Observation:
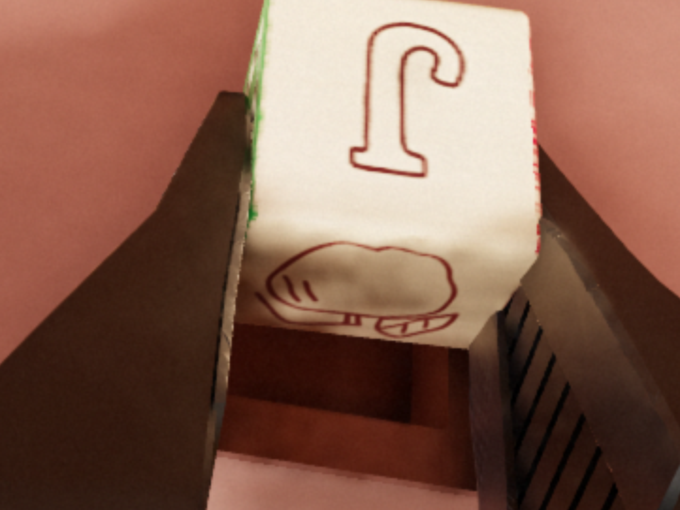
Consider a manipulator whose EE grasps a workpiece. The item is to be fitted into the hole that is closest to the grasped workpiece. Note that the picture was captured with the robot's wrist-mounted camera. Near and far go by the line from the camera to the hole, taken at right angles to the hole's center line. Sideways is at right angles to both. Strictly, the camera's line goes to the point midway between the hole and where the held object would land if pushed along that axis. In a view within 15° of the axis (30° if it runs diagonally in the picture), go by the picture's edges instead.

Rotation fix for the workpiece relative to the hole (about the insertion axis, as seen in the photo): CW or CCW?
CW

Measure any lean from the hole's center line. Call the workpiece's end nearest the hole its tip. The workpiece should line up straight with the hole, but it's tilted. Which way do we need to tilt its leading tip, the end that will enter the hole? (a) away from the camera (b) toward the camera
b

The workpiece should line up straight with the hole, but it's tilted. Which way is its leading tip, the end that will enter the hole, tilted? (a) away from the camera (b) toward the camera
a

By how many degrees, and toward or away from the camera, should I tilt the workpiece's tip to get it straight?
4 degrees, toward the camera.

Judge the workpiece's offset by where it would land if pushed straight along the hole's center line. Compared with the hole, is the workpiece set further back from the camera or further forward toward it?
Further back

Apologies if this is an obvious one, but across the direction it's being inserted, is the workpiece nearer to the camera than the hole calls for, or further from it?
further
